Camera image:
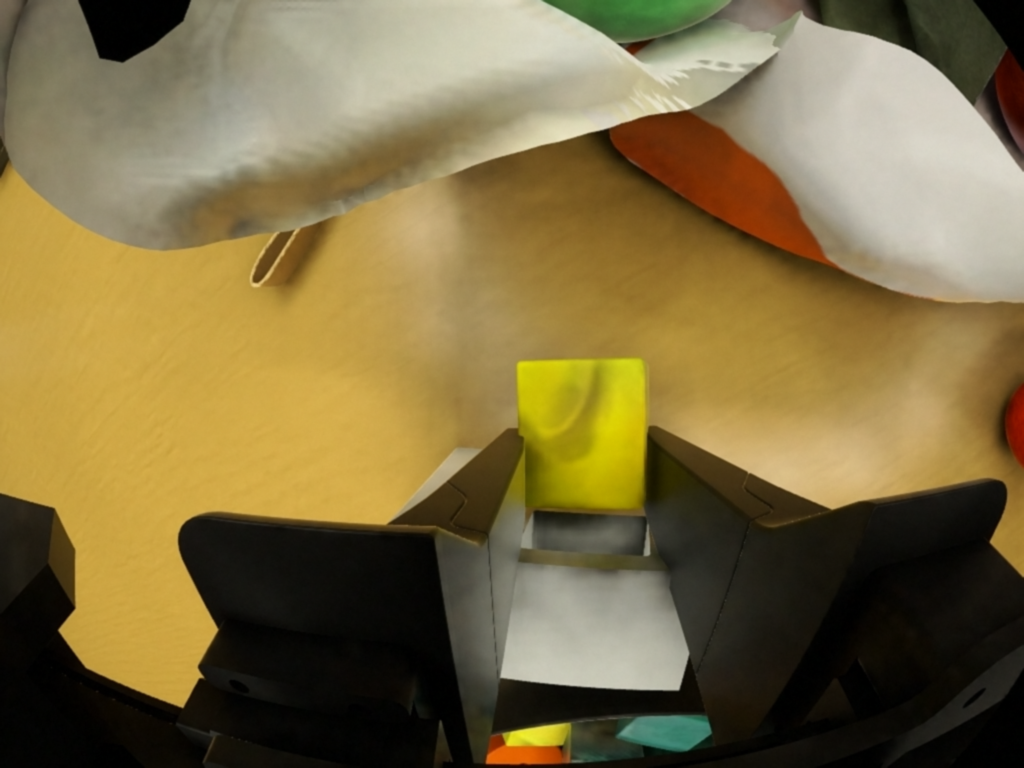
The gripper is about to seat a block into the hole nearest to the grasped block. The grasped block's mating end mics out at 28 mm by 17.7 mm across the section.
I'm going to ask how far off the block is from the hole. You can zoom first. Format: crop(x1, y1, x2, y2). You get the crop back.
crop(420, 290, 710, 580)
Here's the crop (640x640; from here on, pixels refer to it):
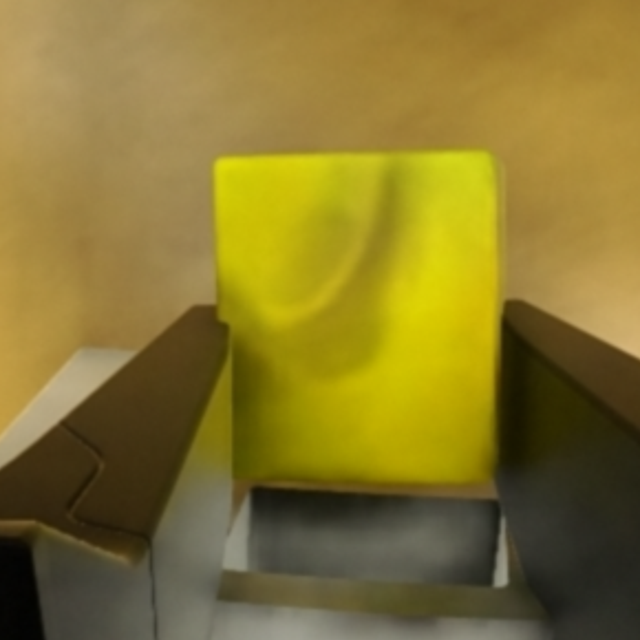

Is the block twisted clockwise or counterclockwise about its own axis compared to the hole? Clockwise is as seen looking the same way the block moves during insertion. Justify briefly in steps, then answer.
Across its leading end, its midline runs from (238, 462) to (501, 470)
Matched to the hole, that would run from (235, 465) to (500, 466)
So it's rolled about 6° clockwise
Answer: clockwise

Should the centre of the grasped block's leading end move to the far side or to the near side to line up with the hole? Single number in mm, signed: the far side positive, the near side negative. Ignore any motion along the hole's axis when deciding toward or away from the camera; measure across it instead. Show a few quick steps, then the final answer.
Leading end at (367, 467), hole at (369, 533)
Gap along the axis ≈ 5.7 mm
Pushed straight in, it lands at (364, 515)
Its miss has a component of 18.2 px to the far side
Scale that way ≈ 4.55 px/mm
Offset = 18.2 / 4.55 = 4.0 mm
Answer: -4.0

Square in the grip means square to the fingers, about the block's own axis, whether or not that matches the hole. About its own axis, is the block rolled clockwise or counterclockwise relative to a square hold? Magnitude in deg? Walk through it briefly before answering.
Across its leading end, its midline runs from (238, 462) to (501, 470)
Square in the fingers, that would run from (234, 471) to (497, 461)
So it's rolled about 16° clockwise
Answer: clockwise, 16 degrees

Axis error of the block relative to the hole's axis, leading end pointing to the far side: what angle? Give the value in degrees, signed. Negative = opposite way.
-11

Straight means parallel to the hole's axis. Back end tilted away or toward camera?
away

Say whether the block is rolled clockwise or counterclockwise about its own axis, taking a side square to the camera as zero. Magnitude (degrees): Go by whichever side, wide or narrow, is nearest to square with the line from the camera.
clockwise, 9 degrees

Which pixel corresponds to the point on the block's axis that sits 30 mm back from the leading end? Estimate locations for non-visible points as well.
(365, 178)

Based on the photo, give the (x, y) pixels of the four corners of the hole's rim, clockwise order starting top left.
(245, 484), (502, 499), (513, 587), (215, 568)

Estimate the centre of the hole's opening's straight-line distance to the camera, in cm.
11.2 cm

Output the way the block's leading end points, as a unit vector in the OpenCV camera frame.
[0.02, 1.00, 0.01]

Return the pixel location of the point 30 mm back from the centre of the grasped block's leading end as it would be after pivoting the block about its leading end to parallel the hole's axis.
(380, 183)

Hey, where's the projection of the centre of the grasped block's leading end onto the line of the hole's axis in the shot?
(372, 484)
